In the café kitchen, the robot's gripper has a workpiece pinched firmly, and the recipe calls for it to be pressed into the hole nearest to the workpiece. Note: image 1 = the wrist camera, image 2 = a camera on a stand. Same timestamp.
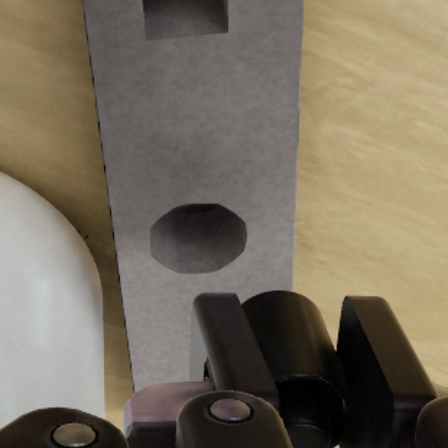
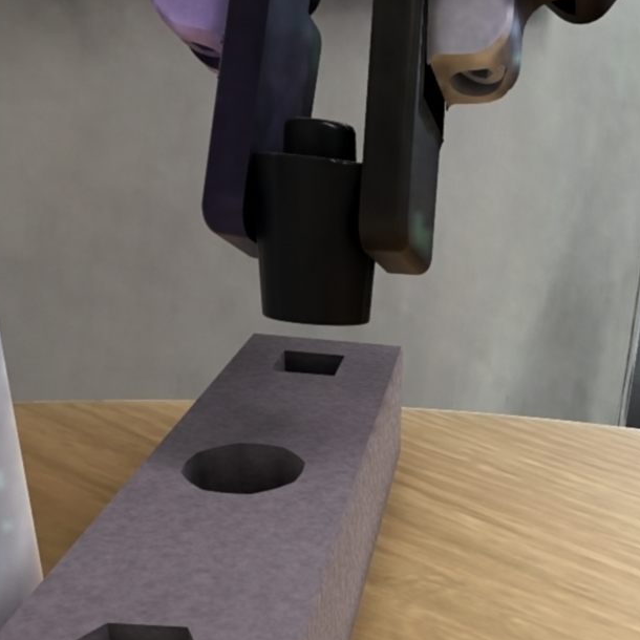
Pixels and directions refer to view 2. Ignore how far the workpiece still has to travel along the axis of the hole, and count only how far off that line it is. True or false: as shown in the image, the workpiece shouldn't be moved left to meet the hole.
False

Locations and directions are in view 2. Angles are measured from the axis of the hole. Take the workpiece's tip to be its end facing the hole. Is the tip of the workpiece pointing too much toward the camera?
Yes

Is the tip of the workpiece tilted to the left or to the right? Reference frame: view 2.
The tip is tilted to the left.
